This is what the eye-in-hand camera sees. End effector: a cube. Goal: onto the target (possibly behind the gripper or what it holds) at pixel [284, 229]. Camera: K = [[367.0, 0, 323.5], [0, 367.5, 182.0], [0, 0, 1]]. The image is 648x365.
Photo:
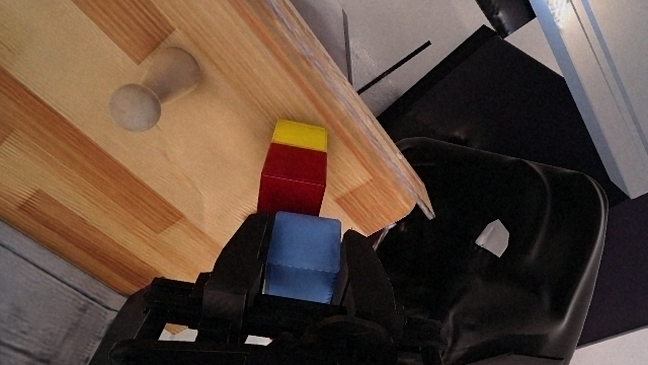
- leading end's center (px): (305, 235)
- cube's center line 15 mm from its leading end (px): (302, 260)
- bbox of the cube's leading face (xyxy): [273, 210, 341, 257]
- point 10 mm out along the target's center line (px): (282, 243)
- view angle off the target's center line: 42°
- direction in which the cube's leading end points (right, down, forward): [0.05, -0.67, 0.74]
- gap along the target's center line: 3.9 mm
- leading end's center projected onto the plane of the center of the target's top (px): (306, 229)
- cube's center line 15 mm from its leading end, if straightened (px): (303, 258)

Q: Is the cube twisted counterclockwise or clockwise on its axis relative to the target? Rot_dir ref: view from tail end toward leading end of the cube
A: counterclockwise

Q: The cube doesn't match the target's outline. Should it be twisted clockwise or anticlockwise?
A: clockwise

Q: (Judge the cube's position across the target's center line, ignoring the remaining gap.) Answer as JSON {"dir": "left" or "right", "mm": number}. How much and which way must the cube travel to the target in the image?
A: {"dir": "left", "mm": 10.3}

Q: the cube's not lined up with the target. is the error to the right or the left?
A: to the right

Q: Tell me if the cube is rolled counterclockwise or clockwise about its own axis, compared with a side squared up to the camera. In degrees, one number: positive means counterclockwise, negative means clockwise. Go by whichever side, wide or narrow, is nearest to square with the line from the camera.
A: -2

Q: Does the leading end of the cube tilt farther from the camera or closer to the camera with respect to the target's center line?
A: closer

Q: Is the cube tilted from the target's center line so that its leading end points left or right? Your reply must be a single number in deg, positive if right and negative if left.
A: 1

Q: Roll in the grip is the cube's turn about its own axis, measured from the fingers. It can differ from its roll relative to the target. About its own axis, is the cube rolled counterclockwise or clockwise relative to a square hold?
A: counterclockwise
